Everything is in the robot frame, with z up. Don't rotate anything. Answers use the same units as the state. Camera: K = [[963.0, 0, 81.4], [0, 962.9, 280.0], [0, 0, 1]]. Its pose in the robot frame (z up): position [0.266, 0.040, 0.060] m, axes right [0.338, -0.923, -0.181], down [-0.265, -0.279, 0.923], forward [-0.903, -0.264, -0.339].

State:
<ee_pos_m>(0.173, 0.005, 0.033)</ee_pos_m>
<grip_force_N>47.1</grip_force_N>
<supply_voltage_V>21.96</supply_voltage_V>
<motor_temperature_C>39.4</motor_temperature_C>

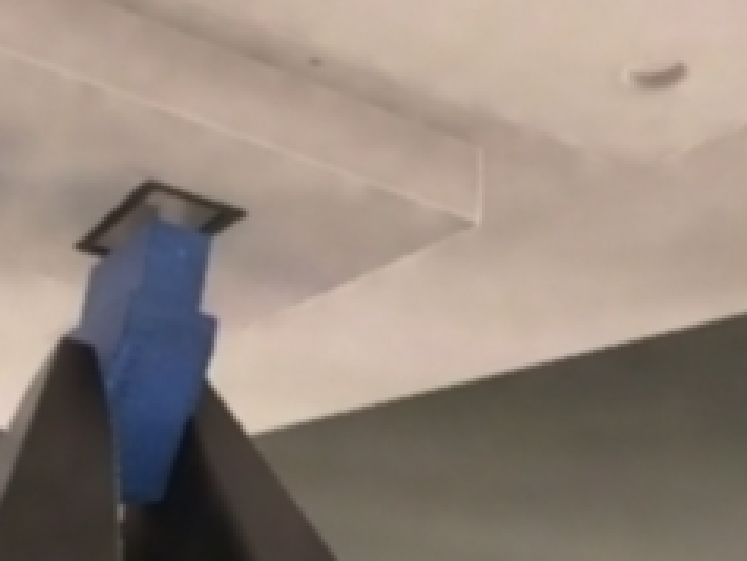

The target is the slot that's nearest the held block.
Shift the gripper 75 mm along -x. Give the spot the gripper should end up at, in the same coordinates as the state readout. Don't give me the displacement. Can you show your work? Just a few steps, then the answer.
Now at (0.173, 0.005, 0.033)
Move by (-0.075, 0.000, 0.000)
x: 0.173 - 0.075 = 0.098
y: 0.005 + 0.000 = 0.005
z: 0.033 + 0.000 = 0.033
Answer: (0.098, 0.005, 0.033)
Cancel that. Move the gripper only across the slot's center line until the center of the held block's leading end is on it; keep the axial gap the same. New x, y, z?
(0.169, 0.003, 0.033)
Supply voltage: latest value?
21.96 V
